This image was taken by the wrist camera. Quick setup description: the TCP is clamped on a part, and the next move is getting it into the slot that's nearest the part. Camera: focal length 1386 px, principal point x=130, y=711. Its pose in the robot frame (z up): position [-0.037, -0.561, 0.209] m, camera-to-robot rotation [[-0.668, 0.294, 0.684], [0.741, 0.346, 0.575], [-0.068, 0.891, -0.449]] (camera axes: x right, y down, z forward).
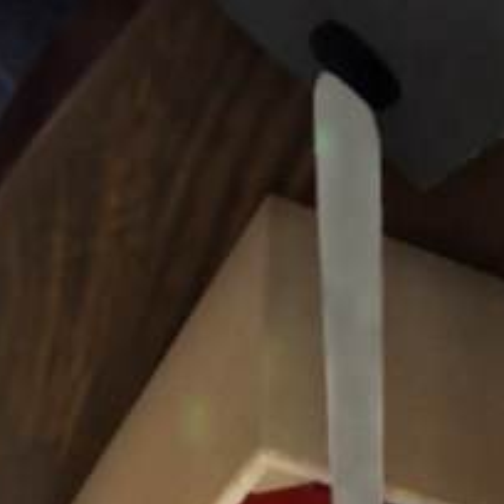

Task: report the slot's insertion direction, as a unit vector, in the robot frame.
[0.00, 0.00, -1.00]
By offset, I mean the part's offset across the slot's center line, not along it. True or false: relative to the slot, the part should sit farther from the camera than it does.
True
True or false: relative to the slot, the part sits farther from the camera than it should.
False
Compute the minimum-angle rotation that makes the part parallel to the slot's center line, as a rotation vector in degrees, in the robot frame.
[4, -2, 0]
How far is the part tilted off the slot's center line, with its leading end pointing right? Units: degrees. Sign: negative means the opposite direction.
-1
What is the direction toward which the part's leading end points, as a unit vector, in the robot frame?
[-0.03, -0.06, -1.00]
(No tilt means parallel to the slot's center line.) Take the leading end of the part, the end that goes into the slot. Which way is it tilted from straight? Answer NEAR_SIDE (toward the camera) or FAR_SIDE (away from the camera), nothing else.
NEAR_SIDE
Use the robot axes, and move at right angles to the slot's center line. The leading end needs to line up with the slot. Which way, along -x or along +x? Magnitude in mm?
0.2 mm +x
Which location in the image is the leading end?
x=346, y=95
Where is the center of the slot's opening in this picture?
x=356, y=67
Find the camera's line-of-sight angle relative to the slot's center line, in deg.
38
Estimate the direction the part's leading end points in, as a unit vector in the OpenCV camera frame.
[0.04, -0.92, 0.39]
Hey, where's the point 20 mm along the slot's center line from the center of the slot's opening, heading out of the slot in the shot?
x=356, y=155
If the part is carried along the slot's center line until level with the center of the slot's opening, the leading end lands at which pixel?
x=346, y=56
